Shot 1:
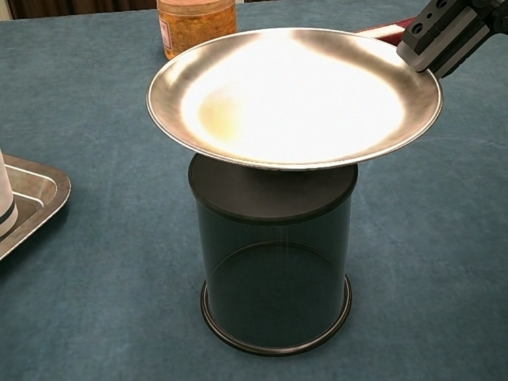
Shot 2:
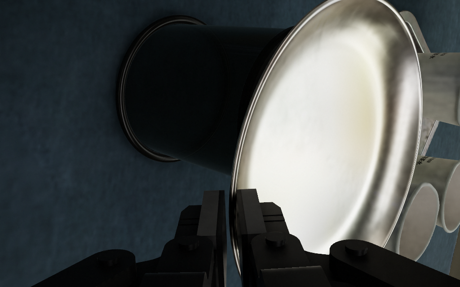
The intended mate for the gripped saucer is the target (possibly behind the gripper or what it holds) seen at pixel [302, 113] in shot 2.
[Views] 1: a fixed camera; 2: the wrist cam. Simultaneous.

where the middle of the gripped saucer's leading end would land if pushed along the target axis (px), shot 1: (292, 146)
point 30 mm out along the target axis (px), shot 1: (270, 112)
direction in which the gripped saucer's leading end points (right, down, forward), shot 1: [0.04, 0.79, 0.61]
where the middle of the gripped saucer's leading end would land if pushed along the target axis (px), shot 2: (282, 145)
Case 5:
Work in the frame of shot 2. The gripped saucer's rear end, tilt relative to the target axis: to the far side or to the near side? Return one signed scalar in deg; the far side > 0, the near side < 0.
-1
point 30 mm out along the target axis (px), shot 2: (356, 124)
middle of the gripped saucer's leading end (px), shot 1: (291, 108)
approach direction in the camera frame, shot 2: [-0.71, -0.21, 0.67]
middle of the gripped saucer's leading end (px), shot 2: (321, 156)
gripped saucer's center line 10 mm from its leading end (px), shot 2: (341, 161)
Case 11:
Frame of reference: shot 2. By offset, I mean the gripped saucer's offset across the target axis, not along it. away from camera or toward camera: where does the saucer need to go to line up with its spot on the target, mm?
away from camera, 9.7 mm
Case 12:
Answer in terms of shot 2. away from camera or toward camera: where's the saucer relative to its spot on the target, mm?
toward camera, 9.7 mm
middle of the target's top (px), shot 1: (272, 165)
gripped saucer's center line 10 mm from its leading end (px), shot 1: (292, 89)
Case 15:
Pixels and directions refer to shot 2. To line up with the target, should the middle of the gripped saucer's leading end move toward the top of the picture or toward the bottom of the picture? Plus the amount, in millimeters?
up, 17.4 mm
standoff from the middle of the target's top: 22.5 mm
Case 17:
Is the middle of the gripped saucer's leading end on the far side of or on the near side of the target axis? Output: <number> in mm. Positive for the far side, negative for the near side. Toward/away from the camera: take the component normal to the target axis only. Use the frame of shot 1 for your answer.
17.0
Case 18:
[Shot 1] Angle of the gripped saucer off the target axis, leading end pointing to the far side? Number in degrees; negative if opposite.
0
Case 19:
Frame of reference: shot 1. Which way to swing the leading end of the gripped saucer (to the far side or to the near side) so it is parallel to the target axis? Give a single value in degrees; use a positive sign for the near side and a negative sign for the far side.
0
